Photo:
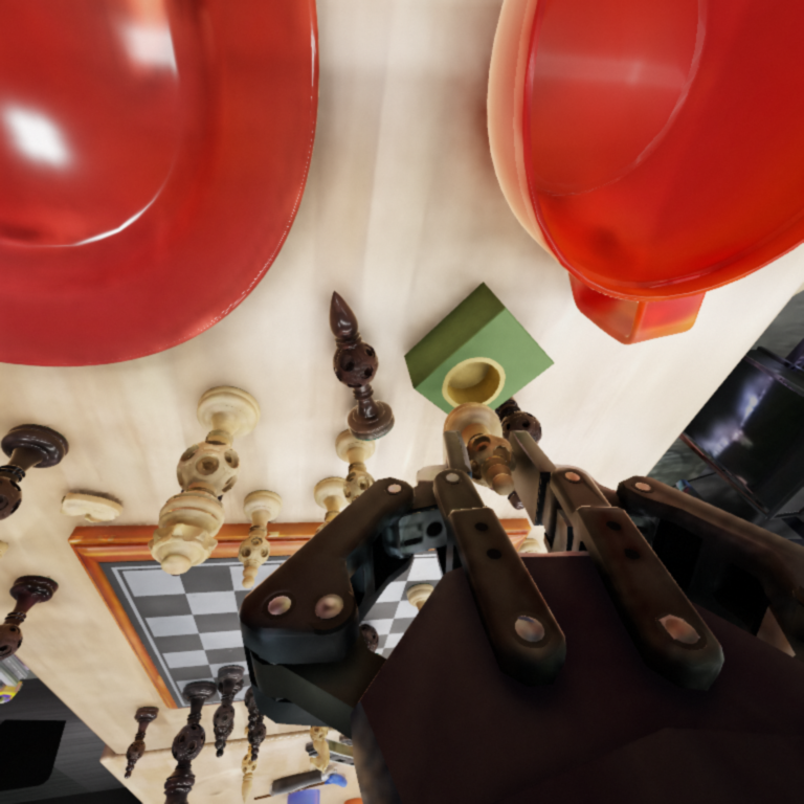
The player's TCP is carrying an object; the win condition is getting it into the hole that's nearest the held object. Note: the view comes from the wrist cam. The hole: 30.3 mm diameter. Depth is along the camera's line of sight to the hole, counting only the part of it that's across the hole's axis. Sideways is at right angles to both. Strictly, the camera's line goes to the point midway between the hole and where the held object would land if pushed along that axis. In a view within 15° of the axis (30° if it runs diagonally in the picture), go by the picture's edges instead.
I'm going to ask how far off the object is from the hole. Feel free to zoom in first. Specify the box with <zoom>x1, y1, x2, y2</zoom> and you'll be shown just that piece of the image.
<zoom>270, 280, 570, 580</zoom>
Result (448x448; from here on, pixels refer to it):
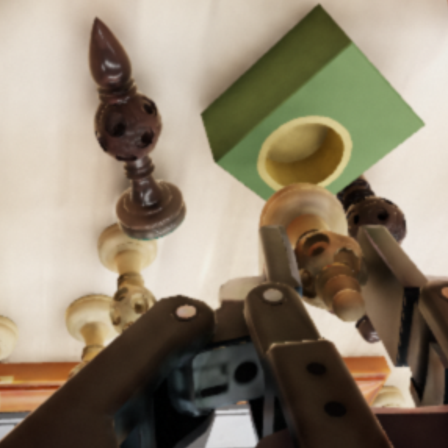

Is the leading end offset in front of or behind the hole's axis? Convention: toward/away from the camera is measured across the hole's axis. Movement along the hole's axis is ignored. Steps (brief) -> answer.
Leading end at [301, 222], hole at [304, 157]
Gap along the axis ≈ 28.6 mm
Pushed straight in, it lands at [279, 173]
Its miss has a component of 4.6 px away from the viewer
Scale that way ≈ 2.02 px/mm
Offset = 4.6 / 2.02 = 2.3 mm
=> behind

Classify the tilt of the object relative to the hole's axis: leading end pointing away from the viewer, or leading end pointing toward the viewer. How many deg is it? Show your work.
If it were straight, the object would be seen about 46° from end-on
It's seen about 21° from end-on
Its tail end leans 46 - 21 = 25° toward the viewer, so its leading end points away from the viewer
=> away, 25 degrees

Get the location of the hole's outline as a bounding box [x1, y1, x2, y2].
[265, 123, 344, 188]

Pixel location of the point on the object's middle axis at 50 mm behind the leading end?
[334, 284]

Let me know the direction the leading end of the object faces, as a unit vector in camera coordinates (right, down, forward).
[0.01, -0.25, 0.97]

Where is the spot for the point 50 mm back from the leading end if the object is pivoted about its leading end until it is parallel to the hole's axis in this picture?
[353, 343]

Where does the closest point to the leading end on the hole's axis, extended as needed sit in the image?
[329, 205]

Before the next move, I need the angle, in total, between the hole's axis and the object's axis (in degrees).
25 degrees
